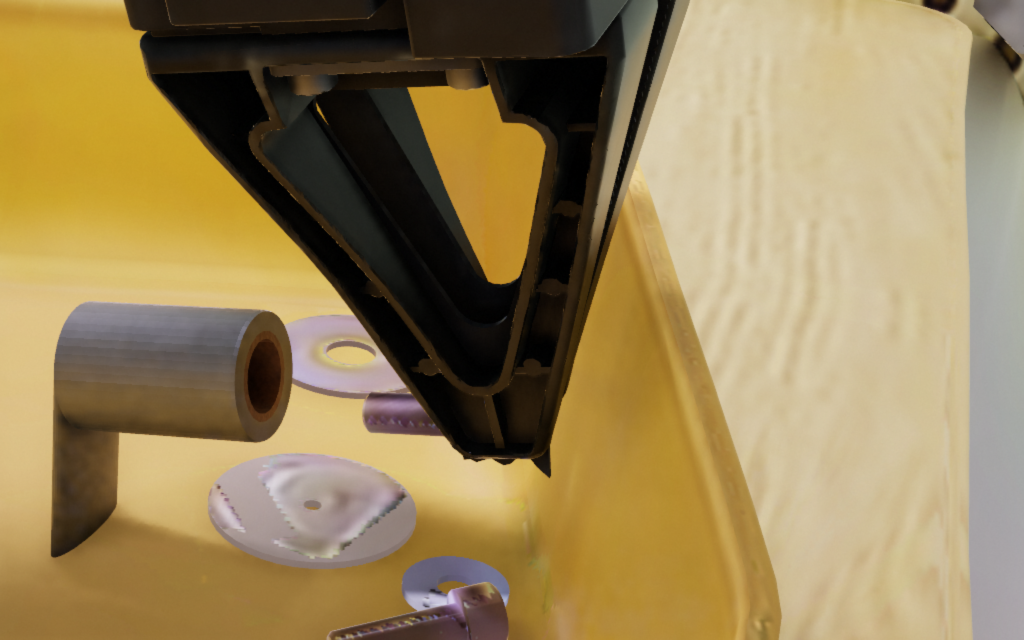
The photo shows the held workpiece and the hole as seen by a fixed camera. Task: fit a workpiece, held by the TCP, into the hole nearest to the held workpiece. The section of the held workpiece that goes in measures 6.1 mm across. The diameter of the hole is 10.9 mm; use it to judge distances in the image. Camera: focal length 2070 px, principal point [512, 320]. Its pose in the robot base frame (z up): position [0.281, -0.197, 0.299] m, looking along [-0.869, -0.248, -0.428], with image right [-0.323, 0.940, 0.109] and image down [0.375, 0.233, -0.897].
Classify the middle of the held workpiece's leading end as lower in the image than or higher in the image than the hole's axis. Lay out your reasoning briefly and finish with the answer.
Leading end at [368, 412], hole at [264, 376]
Gap along the axis ≈ 12.3 mm
Pushed straight in, it lands at [293, 407]
Its miss has a component of 28.7 px down in the image
Scale that way ≈ 6.73 px/mm
Offset = 28.7 / 6.73 = 4.3 mm
Final answer: Lower

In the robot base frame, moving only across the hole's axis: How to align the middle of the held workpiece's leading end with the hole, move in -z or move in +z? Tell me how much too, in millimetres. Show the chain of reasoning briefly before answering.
Move down in the image ≈ -4.3 mm, along [0.43, 0.18, -0.88]
Move away from the camera ≈ -10.6 mm, along [-0.90, 0.09, -0.42]
z: -4.3 × -0.88 + -10.6 × -0.42 = 8.2 mm
Final answer: +z, 8.2 mm

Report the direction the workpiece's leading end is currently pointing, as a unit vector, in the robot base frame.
[0.02, -0.98, -0.21]

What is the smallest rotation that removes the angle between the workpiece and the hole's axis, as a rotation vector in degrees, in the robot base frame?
[0, 0, -1]

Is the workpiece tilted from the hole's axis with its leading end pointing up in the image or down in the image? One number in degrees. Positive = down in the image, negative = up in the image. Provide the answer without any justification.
1

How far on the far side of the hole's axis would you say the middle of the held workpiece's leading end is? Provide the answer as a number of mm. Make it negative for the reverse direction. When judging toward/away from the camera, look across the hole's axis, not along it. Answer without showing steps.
10.6

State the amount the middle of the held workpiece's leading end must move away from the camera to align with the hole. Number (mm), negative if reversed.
-10.6

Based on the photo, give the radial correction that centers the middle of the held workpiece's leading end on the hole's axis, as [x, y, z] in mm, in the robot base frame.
[7.7, -1.7, 8.2]
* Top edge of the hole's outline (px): [267, 338]
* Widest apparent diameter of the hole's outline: 75 px
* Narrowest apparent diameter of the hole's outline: 33 px
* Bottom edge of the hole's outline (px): [261, 414]
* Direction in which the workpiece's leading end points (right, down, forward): [-0.95, -0.03, 0.31]
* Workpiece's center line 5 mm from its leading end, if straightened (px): [399, 414]
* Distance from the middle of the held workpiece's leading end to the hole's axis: 11.4 mm
